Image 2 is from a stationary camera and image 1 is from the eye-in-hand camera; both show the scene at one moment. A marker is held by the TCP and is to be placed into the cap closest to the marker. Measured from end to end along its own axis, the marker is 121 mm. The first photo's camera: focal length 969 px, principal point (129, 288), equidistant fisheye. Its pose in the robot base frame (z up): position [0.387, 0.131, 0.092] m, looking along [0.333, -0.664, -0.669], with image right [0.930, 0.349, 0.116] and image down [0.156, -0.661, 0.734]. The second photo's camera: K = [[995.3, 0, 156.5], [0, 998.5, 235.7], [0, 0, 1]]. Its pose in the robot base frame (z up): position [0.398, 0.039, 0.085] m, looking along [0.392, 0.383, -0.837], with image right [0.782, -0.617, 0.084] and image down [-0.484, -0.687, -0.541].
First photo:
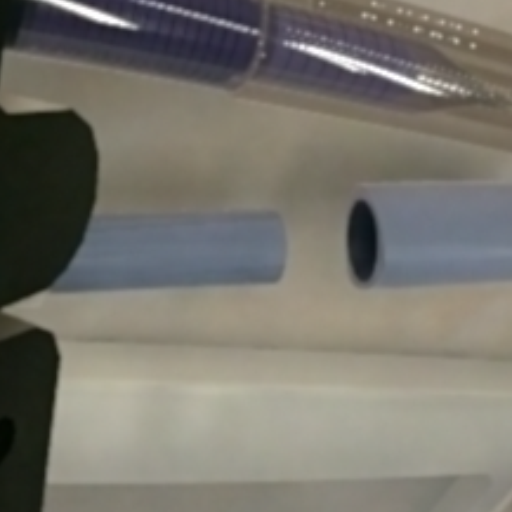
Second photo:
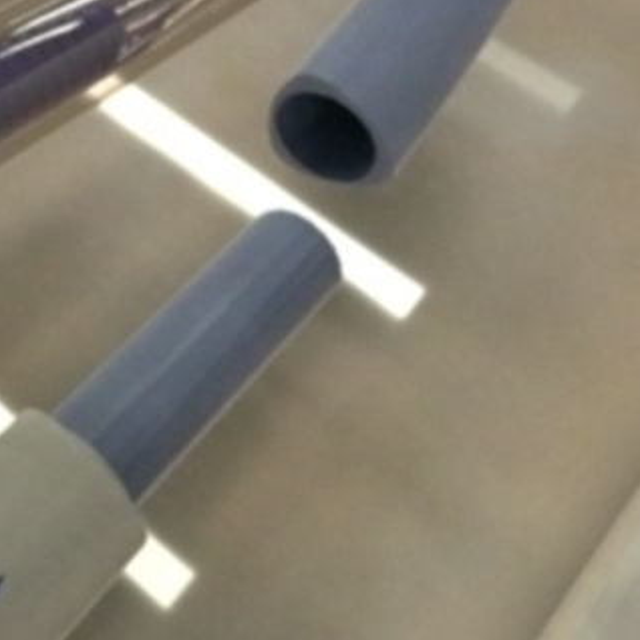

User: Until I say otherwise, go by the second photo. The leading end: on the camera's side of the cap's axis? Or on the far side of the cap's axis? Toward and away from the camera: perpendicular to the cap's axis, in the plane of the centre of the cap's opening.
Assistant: Far side
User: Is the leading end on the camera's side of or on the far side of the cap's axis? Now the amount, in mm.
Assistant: 2.6 mm to the far side
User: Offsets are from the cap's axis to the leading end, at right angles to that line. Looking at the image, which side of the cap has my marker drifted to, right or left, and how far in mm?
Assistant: Right, 4.1 mm
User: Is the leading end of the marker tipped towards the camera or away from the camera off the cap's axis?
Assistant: Away
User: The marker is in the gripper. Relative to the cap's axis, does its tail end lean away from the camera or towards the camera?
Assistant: Towards
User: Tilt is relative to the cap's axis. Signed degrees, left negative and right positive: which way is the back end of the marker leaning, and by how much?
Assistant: -6°
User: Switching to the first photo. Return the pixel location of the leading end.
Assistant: (271, 246)
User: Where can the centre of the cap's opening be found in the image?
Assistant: (362, 241)
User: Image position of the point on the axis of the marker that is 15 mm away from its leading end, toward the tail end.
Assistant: (151, 250)
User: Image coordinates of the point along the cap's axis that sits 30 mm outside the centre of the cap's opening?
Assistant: (107, 251)
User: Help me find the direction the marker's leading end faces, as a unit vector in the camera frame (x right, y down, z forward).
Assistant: [0.97, -0.04, 0.25]
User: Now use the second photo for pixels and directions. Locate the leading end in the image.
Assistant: (297, 252)
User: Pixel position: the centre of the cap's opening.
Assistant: (324, 137)
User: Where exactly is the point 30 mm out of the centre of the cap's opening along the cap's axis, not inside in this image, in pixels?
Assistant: (128, 388)
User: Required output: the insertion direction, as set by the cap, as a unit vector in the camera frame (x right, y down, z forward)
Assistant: [0.57, -0.66, 0.49]
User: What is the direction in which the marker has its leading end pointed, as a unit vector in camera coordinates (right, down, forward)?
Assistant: [0.63, -0.56, 0.53]
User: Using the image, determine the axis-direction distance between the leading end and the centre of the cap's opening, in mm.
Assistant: 9.8
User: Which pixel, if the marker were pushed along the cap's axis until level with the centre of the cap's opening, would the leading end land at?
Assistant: (350, 179)
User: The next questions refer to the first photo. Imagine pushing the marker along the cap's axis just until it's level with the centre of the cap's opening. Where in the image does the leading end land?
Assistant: (348, 243)
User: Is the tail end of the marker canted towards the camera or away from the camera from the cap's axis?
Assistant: Towards
